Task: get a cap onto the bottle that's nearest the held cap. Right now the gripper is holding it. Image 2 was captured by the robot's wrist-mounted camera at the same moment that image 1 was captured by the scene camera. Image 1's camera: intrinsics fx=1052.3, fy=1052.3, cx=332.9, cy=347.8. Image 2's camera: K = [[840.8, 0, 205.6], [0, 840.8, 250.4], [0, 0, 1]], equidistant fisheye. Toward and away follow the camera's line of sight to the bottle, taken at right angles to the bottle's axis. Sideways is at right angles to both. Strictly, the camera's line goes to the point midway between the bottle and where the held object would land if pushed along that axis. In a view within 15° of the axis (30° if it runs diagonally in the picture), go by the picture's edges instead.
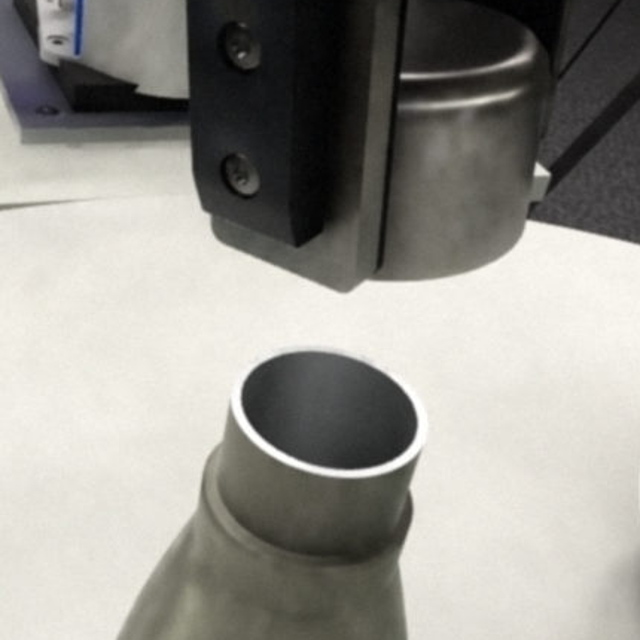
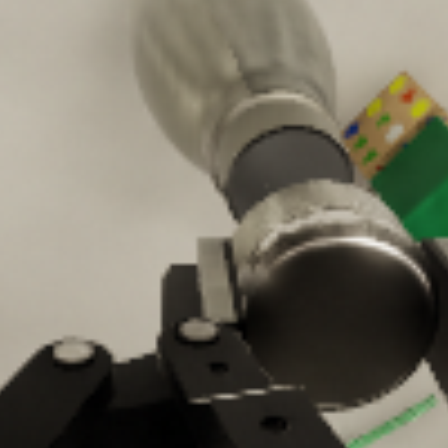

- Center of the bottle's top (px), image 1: (330, 406)
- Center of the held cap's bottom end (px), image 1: (380, 217)
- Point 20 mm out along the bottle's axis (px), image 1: (356, 304)
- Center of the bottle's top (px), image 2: (290, 186)
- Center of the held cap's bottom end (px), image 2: (316, 269)
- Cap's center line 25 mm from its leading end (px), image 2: (340, 324)
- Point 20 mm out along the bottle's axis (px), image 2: (308, 225)
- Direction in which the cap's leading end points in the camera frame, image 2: [-0.06, -0.37, 0.93]
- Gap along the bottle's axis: 36.6 mm
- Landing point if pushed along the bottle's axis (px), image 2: (281, 191)
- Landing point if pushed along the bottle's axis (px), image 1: (329, 416)
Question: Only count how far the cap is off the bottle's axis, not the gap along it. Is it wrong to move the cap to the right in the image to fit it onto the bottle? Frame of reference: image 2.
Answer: No
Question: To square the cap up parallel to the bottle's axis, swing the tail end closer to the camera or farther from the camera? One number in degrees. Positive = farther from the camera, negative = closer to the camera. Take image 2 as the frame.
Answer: 9
